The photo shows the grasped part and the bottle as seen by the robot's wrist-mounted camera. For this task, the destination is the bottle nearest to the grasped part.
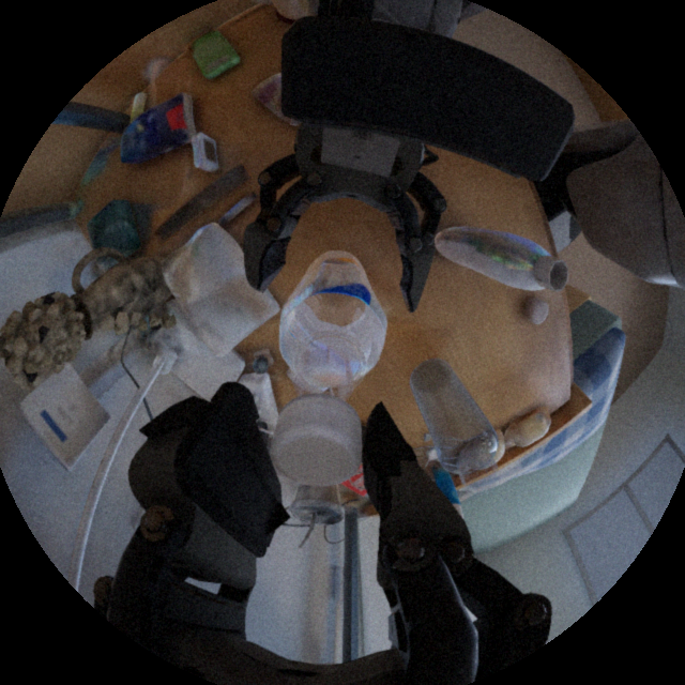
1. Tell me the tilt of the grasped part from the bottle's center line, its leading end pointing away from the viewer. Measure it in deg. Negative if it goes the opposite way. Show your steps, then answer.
If it were straight, the grasped part would be seen about 46° from end-on
It's seen about 42° from end-on
Its rear end leans 46 - 42 = 4° toward the viewer, so its leading end points away from the viewer
So: +4
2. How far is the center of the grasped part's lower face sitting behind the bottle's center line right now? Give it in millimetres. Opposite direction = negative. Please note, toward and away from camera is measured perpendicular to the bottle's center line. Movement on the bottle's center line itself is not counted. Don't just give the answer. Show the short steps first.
Leading end at [319, 426], bottle at [322, 387]
Gap along the axis ≈ 15.6 mm
Pushed straight on, it lands at [321, 399]
Its miss has a component of 11.8 px away from the viewer
Scale that way ≈ 1.94 px/mm
Offset = 11.8 / 1.94 = 6.1 mm
So: +6.1
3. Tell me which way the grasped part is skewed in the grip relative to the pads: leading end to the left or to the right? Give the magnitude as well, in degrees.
0 deg
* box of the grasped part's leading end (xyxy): [278, 392, 360, 453]
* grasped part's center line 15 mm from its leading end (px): [315, 457]
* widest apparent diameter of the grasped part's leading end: 83 px
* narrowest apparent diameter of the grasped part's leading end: 61 px
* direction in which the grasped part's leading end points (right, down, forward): [0.00, -0.38, 0.92]
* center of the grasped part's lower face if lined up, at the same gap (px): [320, 414]
